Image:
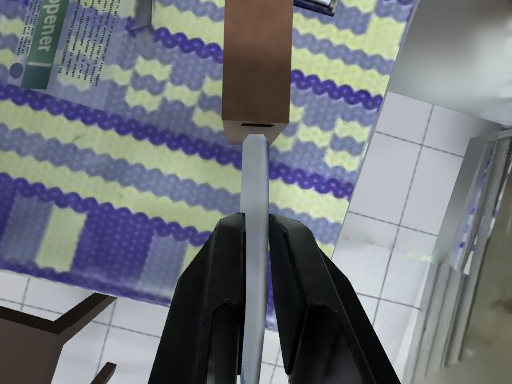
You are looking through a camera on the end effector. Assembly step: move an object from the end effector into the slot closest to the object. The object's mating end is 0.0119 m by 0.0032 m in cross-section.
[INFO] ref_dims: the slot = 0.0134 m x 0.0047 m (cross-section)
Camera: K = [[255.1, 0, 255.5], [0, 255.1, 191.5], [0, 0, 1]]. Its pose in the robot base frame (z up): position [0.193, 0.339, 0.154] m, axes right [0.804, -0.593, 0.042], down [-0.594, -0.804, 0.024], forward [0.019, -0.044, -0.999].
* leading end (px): (256, 134)
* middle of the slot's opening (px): (257, 125)
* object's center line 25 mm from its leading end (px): (254, 195)
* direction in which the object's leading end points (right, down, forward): [0.03, -1.00, 0.09]
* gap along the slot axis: 3.1 mm
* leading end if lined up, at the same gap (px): (257, 133)
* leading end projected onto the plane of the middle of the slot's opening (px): (256, 127)
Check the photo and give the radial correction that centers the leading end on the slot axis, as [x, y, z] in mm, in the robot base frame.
[0.2, -0.2, 3.4]
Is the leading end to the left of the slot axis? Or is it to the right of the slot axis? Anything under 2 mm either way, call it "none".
none
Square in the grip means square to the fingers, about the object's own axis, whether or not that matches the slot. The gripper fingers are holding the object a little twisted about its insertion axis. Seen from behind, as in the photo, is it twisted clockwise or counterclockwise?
Counterclockwise
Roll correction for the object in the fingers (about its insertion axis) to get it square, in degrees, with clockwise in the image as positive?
11°
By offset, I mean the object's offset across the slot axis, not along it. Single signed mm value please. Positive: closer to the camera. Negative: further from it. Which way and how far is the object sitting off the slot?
-3.4
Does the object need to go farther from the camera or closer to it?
Closer to the camera, by 3.4 mm.
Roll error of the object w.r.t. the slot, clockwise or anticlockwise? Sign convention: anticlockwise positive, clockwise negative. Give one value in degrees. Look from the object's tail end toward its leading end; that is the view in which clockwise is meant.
11
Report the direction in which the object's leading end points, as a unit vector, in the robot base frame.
[0.61, 0.78, -0.12]
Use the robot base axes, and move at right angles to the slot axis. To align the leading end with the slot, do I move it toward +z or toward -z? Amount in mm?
3.4 mm +z
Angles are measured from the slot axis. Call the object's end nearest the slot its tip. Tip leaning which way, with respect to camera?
Away from the camera.
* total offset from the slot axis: 3.4 mm
